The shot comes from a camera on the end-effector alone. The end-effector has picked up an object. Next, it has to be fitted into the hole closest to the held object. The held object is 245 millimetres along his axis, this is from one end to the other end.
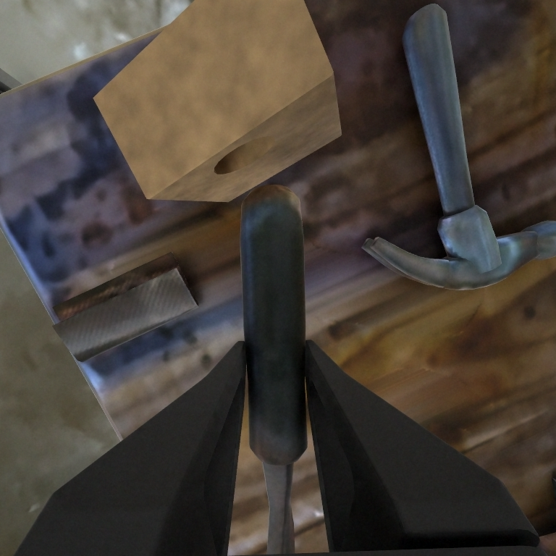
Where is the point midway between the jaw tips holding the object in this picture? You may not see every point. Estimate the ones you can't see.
(275, 351)
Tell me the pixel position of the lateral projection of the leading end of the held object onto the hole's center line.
(262, 195)
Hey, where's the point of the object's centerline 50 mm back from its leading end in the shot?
(273, 303)
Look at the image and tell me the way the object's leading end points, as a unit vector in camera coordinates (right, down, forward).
[-0.03, -0.99, 0.13]
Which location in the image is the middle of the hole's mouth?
(244, 156)
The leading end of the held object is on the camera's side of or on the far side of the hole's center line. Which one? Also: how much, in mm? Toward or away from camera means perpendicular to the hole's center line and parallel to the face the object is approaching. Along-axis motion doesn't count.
Far side, 4.7 mm
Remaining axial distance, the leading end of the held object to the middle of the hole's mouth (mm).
17.7 mm
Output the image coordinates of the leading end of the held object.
(270, 193)
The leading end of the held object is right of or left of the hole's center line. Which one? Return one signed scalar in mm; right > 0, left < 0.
3.4
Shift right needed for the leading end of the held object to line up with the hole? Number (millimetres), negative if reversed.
-3.4
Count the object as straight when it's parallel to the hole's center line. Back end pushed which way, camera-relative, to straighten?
Away from the camera.
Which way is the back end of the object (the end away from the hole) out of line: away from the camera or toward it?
Toward it
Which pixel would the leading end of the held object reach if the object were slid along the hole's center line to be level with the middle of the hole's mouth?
(252, 156)
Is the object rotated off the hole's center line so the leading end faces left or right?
Right
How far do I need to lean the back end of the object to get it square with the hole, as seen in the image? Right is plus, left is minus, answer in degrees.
22°
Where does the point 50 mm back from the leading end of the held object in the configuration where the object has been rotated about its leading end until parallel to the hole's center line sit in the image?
(316, 290)
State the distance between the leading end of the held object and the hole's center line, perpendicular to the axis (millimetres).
5.8 mm
